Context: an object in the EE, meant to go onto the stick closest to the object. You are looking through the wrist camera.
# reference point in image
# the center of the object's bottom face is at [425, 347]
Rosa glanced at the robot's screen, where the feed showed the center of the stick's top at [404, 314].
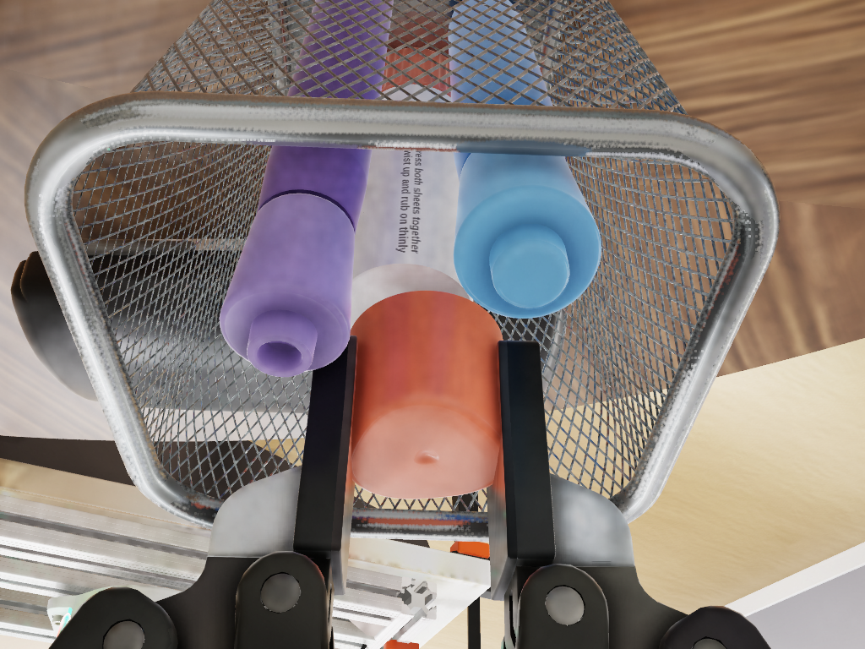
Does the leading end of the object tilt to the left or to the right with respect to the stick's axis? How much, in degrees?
Left, 1°

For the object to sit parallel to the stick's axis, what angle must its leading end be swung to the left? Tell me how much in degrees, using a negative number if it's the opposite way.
-1

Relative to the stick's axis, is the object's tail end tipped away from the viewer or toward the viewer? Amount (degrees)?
Toward, 2°

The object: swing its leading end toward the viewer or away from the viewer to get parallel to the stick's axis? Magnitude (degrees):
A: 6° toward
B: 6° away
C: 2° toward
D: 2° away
C

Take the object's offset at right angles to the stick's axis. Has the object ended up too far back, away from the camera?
No

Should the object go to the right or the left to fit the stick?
It should go to the left.

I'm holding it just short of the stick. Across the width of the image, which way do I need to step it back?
To the left.

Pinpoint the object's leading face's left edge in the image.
[347, 345]

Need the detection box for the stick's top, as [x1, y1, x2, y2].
[335, 263, 473, 360]

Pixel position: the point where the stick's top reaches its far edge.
[403, 360]

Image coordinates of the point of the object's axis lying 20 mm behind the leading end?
[426, 435]

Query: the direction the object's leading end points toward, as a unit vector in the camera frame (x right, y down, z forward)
[-0.01, -0.70, 0.72]

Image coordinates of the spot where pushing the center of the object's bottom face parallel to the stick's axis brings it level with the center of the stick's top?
[426, 304]

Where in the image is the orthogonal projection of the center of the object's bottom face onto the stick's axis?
[402, 356]

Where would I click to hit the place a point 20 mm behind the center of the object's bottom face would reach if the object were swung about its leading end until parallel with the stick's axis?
[423, 438]
